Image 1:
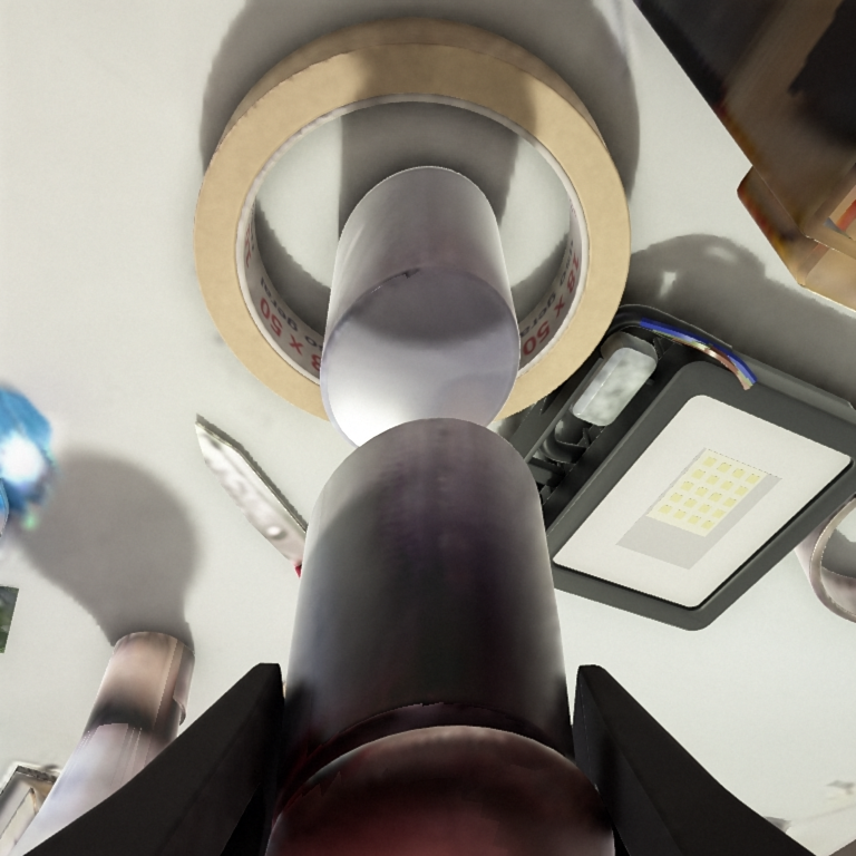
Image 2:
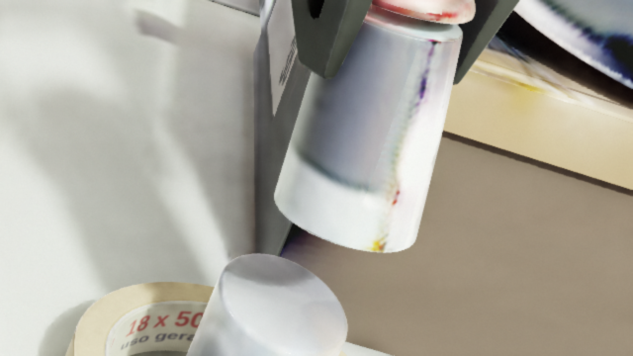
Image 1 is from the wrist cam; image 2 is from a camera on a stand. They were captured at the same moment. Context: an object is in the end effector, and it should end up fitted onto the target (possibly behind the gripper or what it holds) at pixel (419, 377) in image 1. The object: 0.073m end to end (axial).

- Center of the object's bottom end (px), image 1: (422, 542)
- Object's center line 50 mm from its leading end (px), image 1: (422, 776)
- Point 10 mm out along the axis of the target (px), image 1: (419, 408)
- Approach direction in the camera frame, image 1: [-0.02, -0.64, 0.77]
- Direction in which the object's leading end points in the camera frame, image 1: [-0.01, -0.45, 0.89]
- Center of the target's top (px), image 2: (284, 301)
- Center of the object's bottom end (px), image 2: (344, 216)
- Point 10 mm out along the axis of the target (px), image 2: (297, 274)
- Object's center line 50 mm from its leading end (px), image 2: (390, 44)
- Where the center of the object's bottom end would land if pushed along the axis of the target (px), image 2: (297, 320)
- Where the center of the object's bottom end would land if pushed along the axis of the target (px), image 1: (419, 410)
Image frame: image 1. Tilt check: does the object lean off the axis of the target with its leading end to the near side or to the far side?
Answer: Far side
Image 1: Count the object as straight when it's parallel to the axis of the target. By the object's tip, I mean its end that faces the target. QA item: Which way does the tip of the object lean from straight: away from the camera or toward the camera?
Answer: The tip leans 13° away from the camera.
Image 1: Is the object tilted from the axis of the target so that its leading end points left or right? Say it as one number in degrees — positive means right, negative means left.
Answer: 1
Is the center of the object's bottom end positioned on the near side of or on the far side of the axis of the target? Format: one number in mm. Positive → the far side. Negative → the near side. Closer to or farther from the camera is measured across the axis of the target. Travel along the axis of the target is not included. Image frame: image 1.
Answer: 8
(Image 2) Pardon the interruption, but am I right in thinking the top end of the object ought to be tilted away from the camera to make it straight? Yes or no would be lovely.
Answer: No
